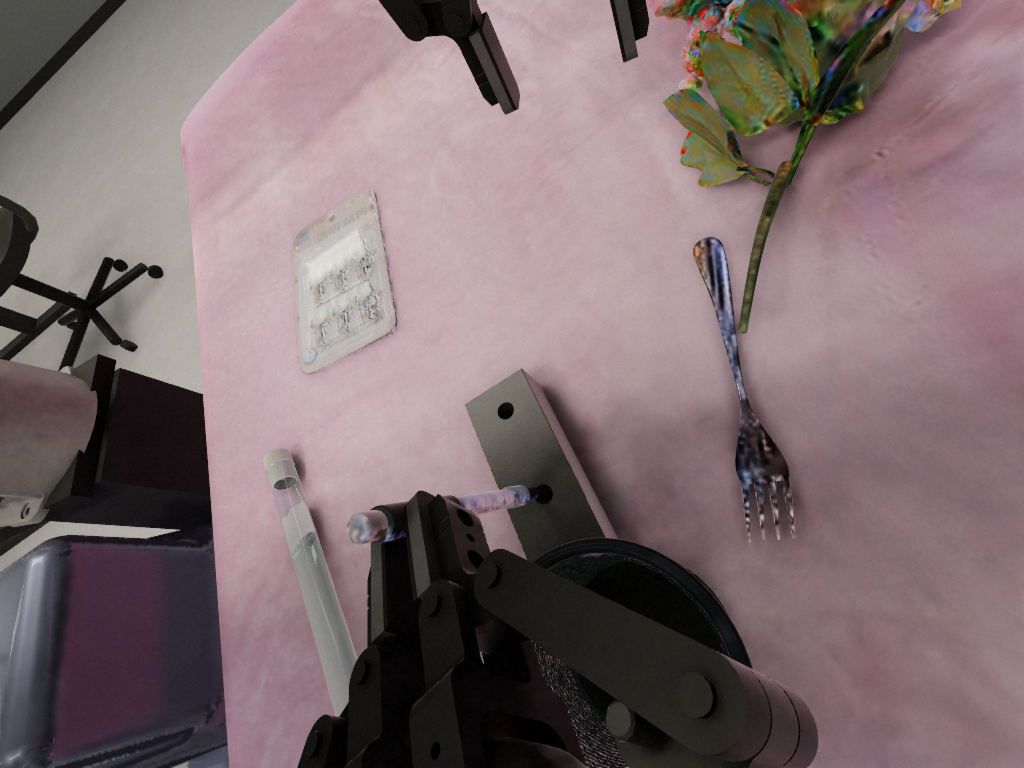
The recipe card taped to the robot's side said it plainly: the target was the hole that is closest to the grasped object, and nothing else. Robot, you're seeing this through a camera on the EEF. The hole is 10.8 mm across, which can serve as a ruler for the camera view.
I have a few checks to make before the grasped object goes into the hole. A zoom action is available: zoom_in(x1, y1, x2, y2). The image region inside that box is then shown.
zoom_in(490, 430, 590, 530)
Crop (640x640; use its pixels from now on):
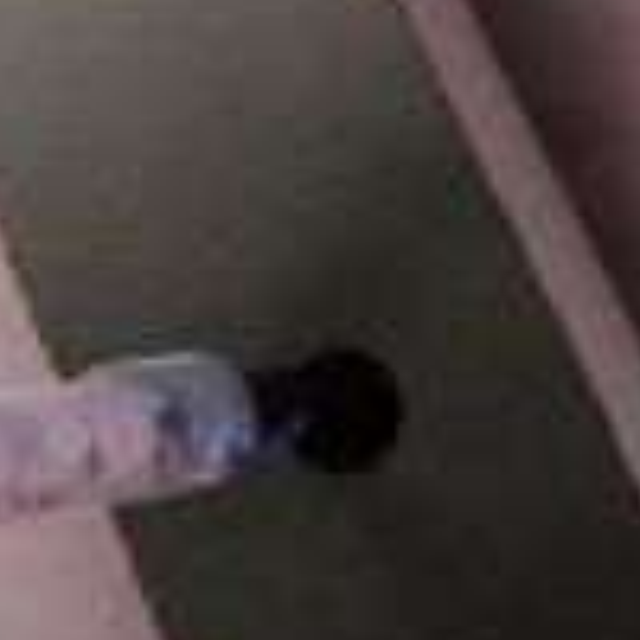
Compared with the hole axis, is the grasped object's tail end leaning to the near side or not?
yes
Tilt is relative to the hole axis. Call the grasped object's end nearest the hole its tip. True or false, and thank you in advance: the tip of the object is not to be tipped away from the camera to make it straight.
True
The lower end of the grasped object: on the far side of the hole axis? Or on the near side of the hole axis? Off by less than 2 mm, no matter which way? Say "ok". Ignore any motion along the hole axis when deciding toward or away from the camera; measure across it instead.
far side
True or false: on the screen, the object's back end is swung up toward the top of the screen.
False
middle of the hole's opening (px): (341, 411)
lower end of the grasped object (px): (283, 400)
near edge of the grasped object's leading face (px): (315, 411)
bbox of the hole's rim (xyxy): [282, 346, 401, 476]
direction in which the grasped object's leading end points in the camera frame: [0.39, 0.14, 0.91]
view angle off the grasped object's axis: 20.5°
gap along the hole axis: 2 mm
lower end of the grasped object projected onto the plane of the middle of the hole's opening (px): (291, 403)
